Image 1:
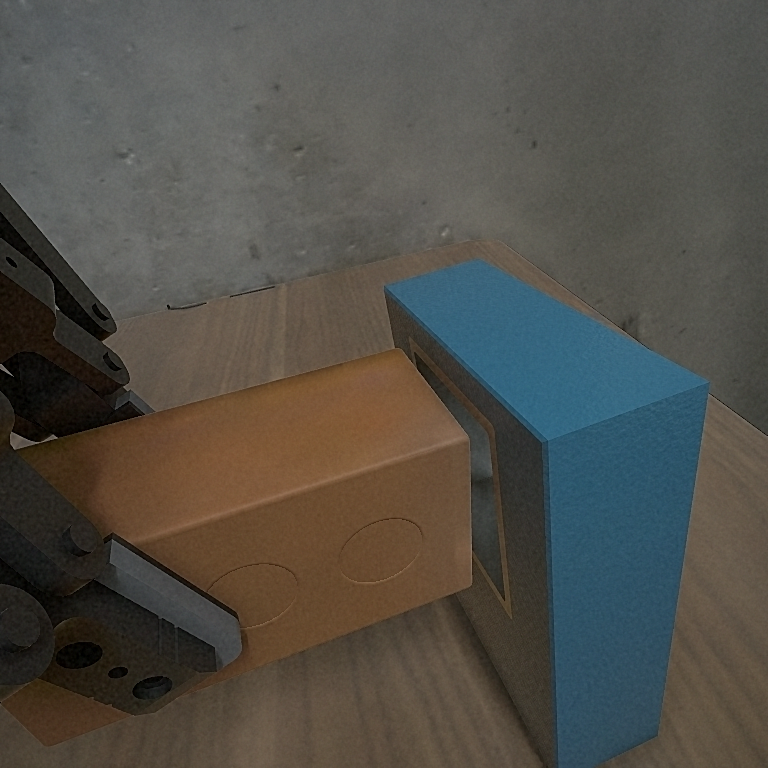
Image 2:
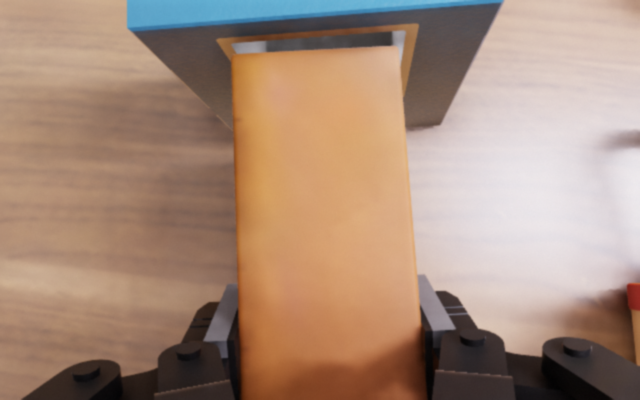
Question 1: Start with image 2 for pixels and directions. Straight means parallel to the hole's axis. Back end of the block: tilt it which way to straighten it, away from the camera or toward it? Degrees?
Away from the camera, 3°
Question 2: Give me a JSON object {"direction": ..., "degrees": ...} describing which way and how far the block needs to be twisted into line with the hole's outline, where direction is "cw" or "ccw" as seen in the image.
{"direction": "ccw", "degrees": 5}
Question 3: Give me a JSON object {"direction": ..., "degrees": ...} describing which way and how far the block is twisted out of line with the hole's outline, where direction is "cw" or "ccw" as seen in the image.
{"direction": "cw", "degrees": 5}
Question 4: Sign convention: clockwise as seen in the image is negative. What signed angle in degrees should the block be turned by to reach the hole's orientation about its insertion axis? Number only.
5
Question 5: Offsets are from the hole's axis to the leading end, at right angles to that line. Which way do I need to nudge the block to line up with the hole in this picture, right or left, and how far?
Right, 2.9 mm
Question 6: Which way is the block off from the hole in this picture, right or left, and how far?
Left, 2.9 mm
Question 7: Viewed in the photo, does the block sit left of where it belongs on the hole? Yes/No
Yes
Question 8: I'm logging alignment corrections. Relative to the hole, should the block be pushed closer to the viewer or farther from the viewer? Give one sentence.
It should be pushed farther from the viewer.
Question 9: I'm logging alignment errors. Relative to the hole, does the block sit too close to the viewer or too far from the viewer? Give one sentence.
It sits too close to the viewer.
